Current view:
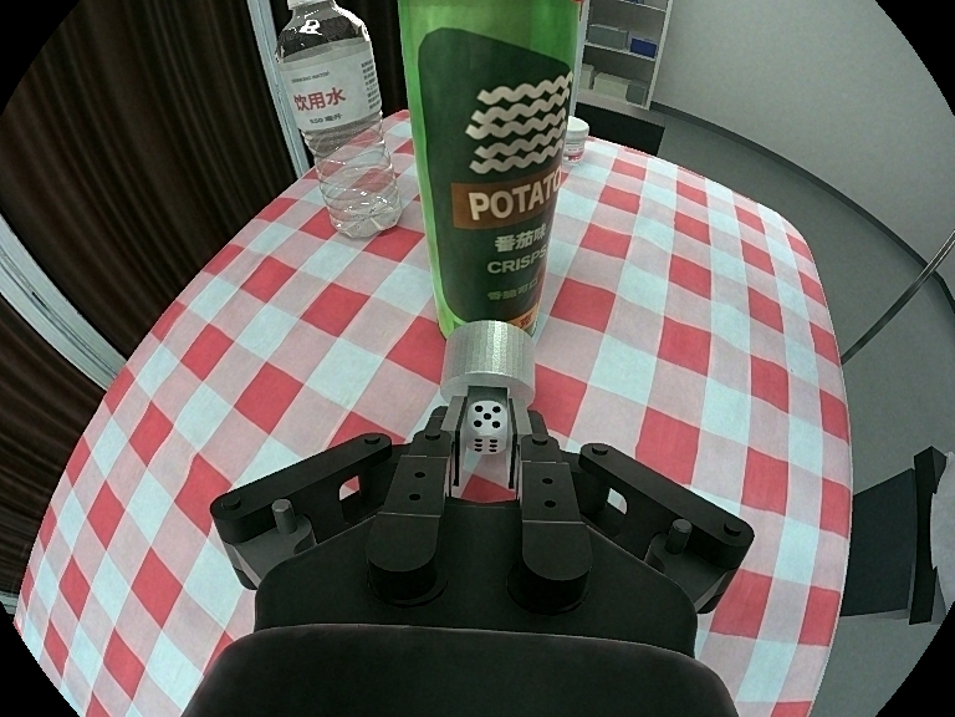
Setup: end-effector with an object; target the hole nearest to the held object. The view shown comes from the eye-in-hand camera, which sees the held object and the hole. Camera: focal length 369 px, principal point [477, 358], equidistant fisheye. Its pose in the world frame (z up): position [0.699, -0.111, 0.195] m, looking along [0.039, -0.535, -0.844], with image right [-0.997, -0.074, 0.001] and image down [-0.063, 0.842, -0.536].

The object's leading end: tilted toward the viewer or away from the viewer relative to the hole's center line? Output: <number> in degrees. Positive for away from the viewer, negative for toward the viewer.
10
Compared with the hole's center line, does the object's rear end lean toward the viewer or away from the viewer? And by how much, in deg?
Toward, 10°
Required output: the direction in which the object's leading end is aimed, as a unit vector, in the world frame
[0.01, -0.98, -0.17]
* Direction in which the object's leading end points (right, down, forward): [0.06, -0.74, 0.67]
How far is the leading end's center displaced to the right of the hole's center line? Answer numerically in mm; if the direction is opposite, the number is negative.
0.7
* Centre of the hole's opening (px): [487, 396]
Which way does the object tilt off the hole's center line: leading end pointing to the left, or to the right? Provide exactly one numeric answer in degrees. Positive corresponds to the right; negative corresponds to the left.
-1
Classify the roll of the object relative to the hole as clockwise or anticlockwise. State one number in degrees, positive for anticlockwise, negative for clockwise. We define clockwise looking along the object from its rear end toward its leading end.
0
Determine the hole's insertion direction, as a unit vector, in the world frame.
[0.00, -1.00, 0.00]
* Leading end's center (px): [487, 410]
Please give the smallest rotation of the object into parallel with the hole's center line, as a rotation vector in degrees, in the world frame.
[-10, 0, -1]
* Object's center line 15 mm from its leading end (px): [486, 440]
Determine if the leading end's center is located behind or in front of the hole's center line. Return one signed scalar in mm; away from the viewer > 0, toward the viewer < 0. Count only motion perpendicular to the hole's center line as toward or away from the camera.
1.7
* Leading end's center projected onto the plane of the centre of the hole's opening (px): [488, 398]
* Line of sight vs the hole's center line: 63°
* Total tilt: 10°
